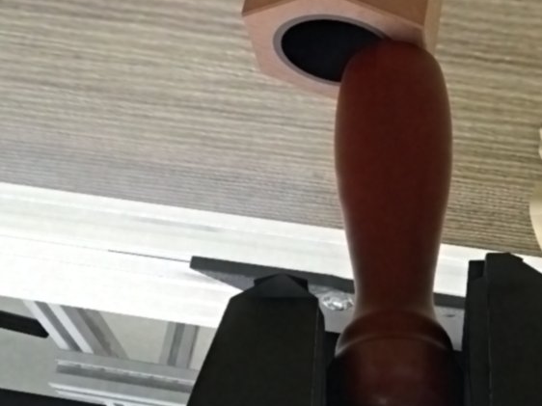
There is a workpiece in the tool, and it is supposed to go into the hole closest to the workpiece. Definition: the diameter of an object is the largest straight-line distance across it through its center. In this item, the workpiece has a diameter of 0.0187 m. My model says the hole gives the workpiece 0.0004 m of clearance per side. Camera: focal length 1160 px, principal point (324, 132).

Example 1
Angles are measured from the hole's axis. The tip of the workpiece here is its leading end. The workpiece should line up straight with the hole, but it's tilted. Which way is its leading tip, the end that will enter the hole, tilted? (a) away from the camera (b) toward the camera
a

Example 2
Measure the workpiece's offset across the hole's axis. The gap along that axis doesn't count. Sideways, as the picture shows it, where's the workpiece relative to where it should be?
Too far right

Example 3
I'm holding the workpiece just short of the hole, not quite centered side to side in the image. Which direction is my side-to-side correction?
Leftward.

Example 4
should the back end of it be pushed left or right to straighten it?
left

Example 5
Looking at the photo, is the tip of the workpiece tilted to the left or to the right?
To the left.

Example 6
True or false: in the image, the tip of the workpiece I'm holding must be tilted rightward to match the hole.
True

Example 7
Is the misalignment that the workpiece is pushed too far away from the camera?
No

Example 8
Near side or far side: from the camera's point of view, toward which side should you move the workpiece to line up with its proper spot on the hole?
Far side
